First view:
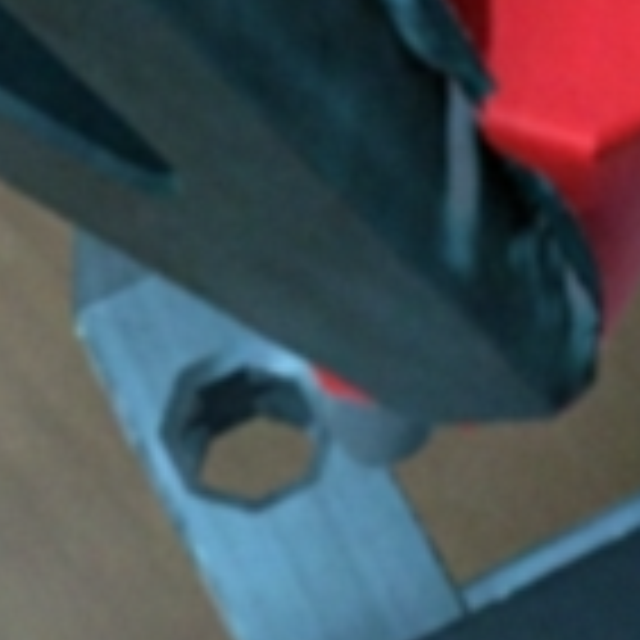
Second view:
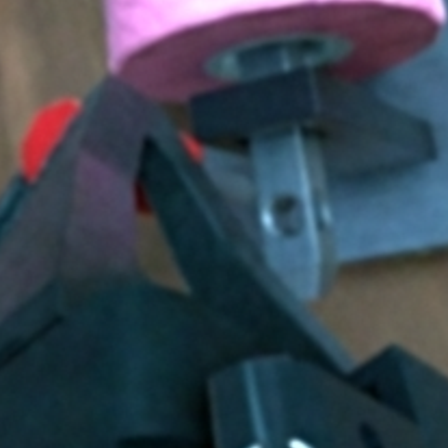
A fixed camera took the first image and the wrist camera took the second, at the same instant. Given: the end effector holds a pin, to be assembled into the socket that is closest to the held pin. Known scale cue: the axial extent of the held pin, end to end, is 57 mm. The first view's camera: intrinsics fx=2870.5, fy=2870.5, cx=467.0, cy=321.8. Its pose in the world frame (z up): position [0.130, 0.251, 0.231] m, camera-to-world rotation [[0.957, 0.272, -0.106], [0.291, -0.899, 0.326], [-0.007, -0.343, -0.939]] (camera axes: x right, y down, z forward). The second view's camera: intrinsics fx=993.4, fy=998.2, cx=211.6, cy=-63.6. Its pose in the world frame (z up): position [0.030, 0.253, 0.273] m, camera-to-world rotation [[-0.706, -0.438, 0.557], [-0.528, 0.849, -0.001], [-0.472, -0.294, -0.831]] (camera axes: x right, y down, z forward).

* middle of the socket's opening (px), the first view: x=249, y=425
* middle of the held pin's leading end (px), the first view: x=367, y=446
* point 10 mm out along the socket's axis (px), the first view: x=233, y=362
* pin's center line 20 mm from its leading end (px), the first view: x=416, y=313
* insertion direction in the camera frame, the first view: [0.01, 0.34, 0.94]
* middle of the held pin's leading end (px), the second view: x=255, y=194
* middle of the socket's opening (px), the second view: x=284, y=214
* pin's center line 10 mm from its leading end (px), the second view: x=226, y=188
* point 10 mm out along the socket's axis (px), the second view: x=262, y=211
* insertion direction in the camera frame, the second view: [0.47, 0.29, 0.83]
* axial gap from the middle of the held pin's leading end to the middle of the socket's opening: 2 mm
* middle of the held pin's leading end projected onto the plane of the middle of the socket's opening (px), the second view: x=260, y=195
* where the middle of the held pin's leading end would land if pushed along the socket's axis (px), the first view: x=369, y=459
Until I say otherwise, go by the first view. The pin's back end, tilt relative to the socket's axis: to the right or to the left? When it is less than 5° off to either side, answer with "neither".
right
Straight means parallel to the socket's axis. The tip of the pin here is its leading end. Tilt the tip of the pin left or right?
Right
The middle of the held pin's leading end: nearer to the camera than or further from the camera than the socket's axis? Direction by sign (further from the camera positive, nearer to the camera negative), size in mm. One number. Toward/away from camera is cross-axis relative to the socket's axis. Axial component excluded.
-3
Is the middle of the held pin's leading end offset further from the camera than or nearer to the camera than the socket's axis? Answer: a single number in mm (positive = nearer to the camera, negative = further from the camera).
+3
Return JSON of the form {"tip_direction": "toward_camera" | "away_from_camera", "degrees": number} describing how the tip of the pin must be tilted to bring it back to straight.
{"tip_direction": "toward_camera", "degrees": 1.7}
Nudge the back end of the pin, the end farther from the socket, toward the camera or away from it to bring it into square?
Away from it
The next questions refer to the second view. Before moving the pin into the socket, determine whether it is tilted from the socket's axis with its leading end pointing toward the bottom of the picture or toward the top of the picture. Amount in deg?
1.4° down
